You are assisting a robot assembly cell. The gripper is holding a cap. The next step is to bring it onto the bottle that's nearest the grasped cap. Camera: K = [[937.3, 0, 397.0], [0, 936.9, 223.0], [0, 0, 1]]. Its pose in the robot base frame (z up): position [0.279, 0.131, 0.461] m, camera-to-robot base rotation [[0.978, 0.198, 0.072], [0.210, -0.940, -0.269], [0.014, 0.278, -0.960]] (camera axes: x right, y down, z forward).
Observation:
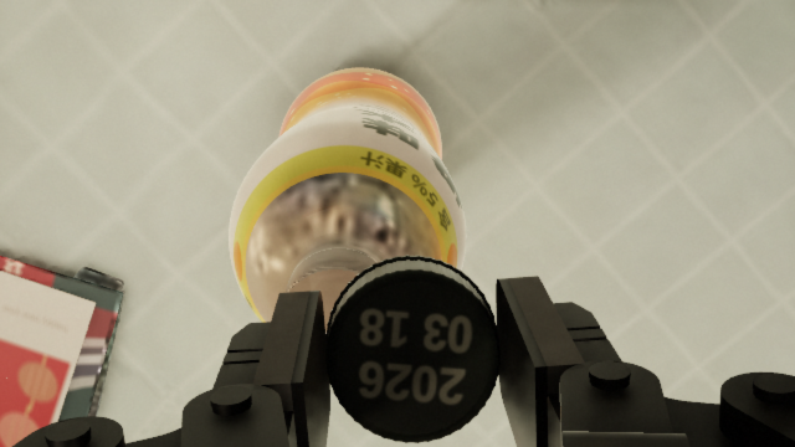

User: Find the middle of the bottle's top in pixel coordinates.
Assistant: [336, 322]

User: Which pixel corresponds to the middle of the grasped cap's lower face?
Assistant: [411, 339]

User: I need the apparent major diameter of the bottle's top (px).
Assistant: 112

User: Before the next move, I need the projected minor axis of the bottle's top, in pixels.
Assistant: 104

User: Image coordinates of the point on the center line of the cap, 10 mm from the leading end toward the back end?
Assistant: [412, 349]

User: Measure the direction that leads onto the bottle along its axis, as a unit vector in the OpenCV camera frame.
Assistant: [-0.01, -0.28, 0.96]

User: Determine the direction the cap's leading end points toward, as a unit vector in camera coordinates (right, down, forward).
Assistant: [-0.01, -0.05, 1.00]

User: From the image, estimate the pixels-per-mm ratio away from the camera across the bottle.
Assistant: 4.2

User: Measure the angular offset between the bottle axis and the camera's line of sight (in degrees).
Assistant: 22.3

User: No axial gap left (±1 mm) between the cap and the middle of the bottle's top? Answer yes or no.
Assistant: No

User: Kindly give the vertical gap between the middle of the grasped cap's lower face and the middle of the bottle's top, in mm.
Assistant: 38.5

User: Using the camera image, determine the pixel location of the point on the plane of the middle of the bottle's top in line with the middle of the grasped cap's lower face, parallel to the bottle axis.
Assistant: [406, 269]

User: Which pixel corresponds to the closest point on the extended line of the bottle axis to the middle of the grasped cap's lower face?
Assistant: [326, 402]

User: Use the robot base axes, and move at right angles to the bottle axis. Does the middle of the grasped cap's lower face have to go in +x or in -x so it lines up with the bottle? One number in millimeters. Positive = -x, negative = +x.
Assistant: +12.6

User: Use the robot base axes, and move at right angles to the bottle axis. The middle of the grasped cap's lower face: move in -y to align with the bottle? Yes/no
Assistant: Yes

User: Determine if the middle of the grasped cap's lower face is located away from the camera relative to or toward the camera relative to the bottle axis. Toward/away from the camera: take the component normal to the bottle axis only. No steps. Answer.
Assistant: Toward

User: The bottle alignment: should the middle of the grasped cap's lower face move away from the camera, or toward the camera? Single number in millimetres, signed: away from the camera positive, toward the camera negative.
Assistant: +12.9

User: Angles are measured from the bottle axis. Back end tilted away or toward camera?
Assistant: toward

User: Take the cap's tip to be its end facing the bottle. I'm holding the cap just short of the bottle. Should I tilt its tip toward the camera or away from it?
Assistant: Toward the camera.

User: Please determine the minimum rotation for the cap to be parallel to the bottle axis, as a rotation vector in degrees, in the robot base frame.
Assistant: [13, 3, 0]

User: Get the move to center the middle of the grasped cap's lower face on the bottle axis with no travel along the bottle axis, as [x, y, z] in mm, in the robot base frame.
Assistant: [-12.6, -15.3, 0.0]

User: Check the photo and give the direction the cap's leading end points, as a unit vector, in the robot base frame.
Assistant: [0.05, -0.23, -0.97]
